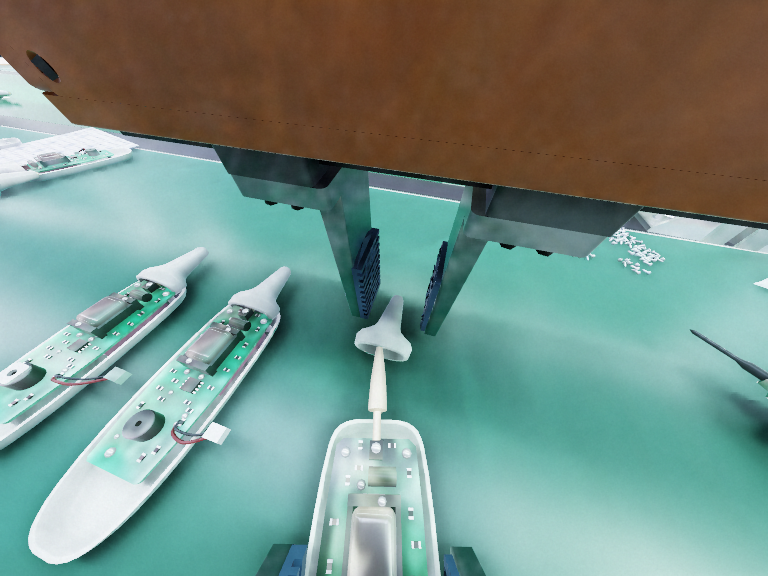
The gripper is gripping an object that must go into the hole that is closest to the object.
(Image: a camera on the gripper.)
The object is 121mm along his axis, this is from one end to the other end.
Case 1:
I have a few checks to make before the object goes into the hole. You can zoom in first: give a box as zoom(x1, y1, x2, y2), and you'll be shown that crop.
zoom(340, 320, 440, 420)
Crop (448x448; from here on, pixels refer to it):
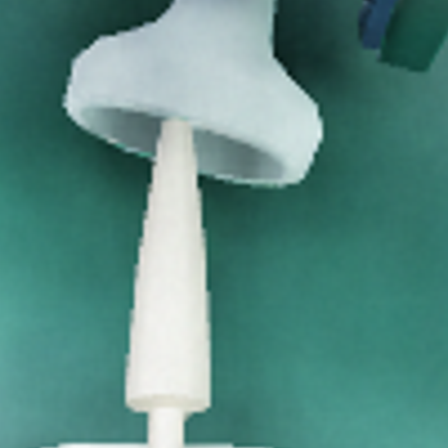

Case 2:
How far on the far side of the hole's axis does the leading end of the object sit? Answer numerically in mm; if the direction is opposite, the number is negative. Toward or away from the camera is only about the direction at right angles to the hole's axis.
-7

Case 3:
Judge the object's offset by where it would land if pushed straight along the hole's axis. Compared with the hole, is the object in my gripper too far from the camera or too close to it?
It's too close to the camera.

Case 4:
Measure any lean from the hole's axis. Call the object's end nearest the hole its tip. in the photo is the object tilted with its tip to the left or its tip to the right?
left

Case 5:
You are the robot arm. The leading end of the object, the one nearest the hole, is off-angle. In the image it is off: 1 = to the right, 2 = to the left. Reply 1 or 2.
2

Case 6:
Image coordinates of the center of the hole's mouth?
x=181, y=142

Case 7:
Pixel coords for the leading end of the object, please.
x=176, y=125

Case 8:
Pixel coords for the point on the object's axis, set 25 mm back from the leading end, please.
x=167, y=411

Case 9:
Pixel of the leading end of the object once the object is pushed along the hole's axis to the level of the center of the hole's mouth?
x=181, y=109

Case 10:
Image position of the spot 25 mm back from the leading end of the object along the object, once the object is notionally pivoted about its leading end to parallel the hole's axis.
x=85, y=394
